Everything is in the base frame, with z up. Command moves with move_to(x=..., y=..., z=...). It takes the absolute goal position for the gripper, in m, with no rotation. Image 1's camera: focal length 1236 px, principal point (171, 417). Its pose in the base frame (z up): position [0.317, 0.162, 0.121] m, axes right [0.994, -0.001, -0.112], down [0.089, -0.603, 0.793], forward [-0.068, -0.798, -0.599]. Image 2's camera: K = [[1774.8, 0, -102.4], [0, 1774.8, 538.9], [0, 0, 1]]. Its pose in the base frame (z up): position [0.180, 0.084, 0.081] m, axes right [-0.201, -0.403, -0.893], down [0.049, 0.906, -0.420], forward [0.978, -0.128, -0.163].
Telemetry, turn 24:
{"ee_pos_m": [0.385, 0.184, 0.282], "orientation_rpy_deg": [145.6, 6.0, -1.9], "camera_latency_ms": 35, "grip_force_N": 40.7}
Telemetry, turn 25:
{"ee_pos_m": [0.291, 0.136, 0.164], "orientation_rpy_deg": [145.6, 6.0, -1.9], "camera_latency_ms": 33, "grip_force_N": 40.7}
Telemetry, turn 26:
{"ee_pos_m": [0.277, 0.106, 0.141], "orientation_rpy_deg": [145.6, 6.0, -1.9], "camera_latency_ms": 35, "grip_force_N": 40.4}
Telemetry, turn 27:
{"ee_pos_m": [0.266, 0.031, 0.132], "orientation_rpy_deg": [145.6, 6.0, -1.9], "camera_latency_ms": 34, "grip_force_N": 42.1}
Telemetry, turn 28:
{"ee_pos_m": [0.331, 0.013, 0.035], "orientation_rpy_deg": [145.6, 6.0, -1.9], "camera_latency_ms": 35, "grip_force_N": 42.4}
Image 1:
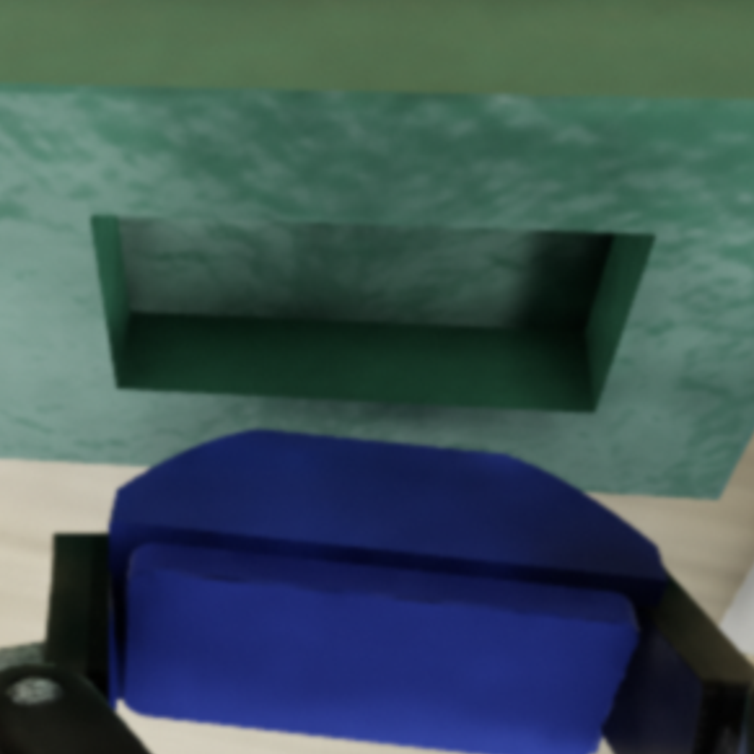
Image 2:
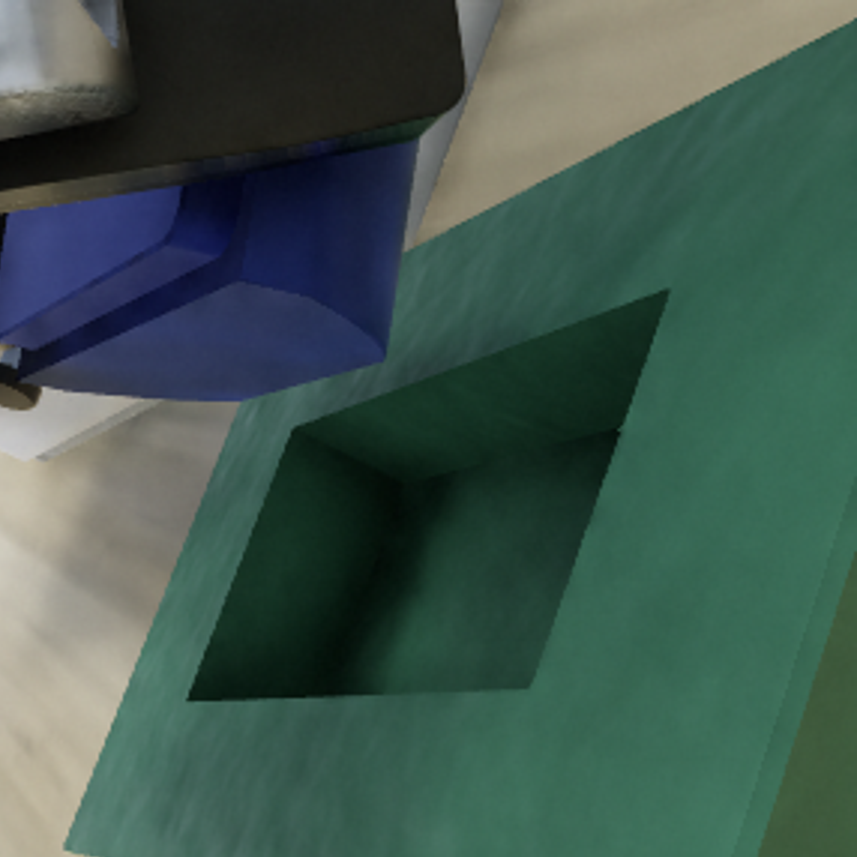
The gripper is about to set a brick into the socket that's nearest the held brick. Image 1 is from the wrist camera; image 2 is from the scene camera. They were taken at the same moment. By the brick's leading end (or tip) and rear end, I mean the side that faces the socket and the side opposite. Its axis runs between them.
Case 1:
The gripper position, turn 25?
[0.291, 0.136, 0.164]
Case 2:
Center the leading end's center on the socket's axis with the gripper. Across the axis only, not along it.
move_to(x=0.327, y=0.039, z=0.035)
